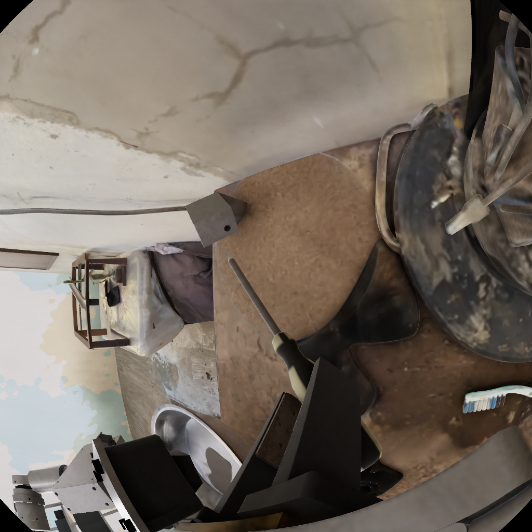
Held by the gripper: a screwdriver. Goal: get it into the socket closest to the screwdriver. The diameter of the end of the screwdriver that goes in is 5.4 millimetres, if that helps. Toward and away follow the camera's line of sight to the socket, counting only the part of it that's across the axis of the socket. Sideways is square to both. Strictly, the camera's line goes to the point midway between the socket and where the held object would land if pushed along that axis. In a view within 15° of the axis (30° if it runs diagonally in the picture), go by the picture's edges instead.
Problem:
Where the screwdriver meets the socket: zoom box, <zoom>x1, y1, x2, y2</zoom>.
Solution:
<zoom>170, 200, 270, 300</zoom>
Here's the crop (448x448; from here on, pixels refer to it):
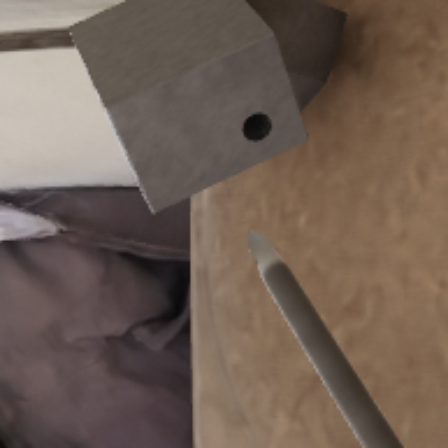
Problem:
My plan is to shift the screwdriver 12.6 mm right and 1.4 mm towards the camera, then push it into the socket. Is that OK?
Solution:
Not yet. Tilt the screwdriver's tail end 3 degrees towards the camera, pivoting on its leading end. Then make that move, and push it straight in.
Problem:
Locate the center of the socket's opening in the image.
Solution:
(257, 127)
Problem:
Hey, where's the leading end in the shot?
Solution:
(250, 232)
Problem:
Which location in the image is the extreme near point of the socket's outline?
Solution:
(250, 115)
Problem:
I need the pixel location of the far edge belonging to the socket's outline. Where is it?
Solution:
(264, 138)
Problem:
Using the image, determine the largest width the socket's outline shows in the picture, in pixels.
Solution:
31 px
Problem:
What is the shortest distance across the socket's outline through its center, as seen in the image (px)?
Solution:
26 px
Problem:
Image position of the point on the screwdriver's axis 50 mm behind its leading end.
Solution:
(359, 408)
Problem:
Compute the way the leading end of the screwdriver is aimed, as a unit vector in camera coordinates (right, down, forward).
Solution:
[-0.45, -0.59, 0.67]
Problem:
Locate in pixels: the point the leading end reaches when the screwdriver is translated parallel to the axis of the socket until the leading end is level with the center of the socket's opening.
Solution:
(210, 165)
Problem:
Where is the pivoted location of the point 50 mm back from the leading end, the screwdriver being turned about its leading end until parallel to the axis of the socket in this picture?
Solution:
(354, 398)
